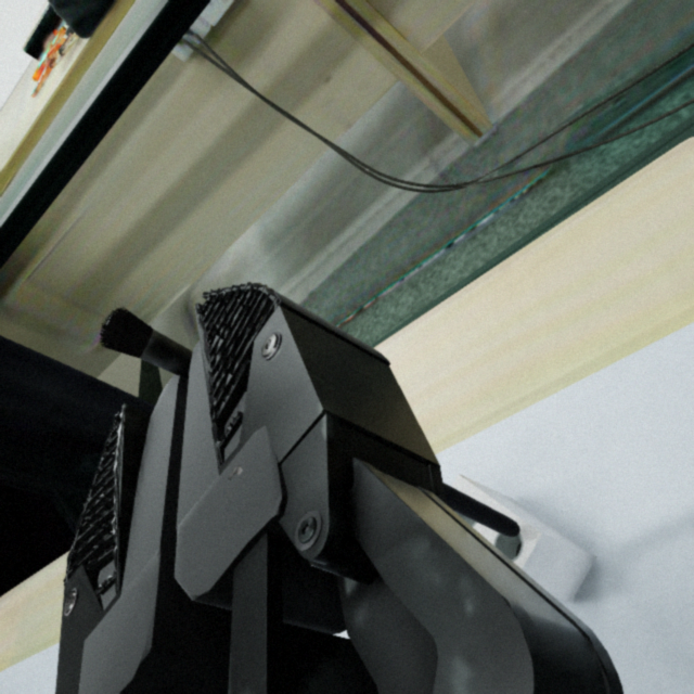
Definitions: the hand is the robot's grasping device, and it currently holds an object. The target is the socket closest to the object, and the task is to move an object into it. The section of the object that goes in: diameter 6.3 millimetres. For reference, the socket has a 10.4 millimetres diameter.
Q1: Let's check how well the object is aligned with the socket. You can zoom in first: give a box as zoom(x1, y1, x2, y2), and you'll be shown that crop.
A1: zoom(470, 480, 580, 590)
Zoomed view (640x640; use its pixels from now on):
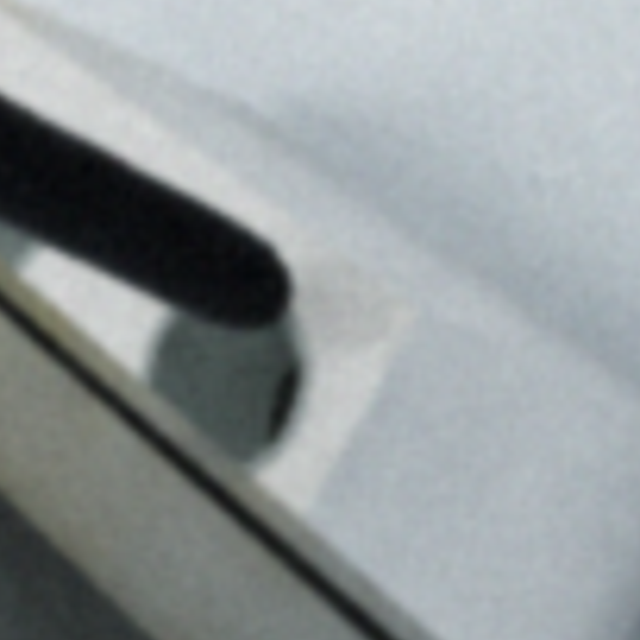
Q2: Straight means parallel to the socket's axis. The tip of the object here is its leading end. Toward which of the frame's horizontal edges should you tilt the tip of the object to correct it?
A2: Toward the top edge
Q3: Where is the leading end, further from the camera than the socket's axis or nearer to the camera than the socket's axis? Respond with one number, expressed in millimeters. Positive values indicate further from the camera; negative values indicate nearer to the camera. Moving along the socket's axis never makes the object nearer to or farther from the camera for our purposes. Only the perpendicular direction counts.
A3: -4
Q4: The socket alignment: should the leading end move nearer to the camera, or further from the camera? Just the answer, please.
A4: further
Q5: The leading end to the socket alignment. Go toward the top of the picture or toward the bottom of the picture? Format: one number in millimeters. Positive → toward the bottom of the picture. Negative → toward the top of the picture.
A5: 5
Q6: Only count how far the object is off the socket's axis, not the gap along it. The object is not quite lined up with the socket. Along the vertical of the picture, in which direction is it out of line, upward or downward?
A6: Upward
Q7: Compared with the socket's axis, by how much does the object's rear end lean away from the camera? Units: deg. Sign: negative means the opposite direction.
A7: 9
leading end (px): [276, 300]
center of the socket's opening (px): [224, 378]
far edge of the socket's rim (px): [156, 350]
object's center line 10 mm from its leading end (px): [161, 241]
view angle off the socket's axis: 36°
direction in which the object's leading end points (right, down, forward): [0.77, 0.46, 0.44]
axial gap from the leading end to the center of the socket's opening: 3 mm
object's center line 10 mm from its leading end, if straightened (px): [178, 259]
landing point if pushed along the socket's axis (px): [302, 311]
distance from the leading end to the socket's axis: 6 mm
